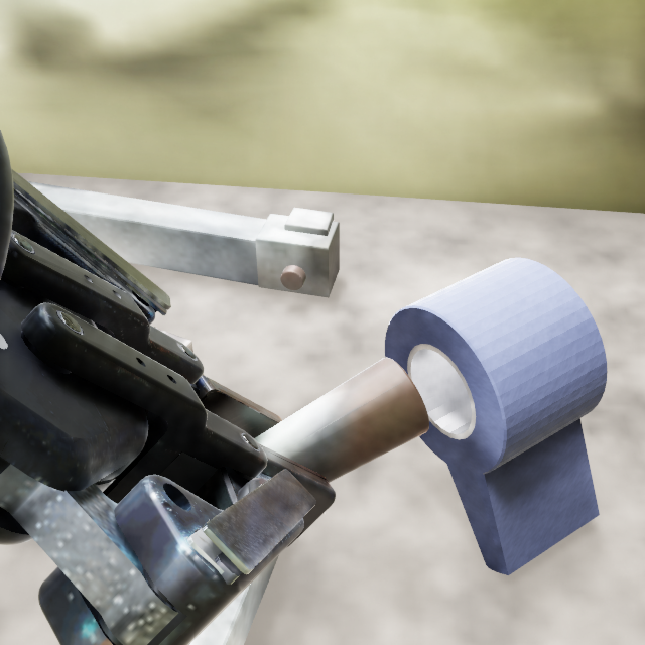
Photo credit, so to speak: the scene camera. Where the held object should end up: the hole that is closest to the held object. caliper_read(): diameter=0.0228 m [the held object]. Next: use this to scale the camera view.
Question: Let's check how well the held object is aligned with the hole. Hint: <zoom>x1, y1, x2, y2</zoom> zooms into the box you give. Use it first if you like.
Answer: <zoom>270, 270, 590, 590</zoom>
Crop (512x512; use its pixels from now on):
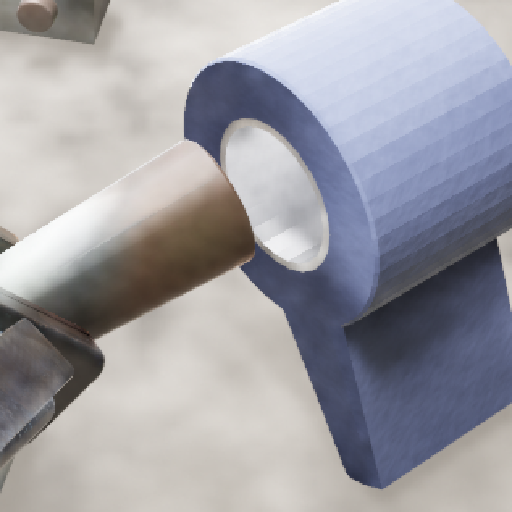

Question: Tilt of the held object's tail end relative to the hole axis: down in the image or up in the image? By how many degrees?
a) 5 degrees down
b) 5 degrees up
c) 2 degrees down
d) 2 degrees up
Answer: c

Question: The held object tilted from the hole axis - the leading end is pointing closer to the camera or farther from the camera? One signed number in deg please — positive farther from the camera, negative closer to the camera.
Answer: -12

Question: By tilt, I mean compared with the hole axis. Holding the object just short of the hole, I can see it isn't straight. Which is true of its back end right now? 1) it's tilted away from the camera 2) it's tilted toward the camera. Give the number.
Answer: 1

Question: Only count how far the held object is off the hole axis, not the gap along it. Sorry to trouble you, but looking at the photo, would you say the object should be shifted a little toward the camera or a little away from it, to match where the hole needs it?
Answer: away

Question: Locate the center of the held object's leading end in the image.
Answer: (218, 199)

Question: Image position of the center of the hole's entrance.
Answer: (272, 195)

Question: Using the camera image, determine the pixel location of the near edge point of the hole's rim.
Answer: (308, 177)

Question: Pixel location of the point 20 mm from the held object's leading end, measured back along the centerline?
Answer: (116, 257)

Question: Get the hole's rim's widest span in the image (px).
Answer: 151

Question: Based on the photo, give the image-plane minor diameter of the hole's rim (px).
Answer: 76

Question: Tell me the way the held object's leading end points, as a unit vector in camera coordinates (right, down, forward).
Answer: [0.85, -0.46, 0.25]

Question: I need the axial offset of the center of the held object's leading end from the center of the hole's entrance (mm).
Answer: 10.9

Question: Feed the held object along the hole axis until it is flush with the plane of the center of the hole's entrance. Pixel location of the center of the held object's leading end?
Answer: (268, 172)
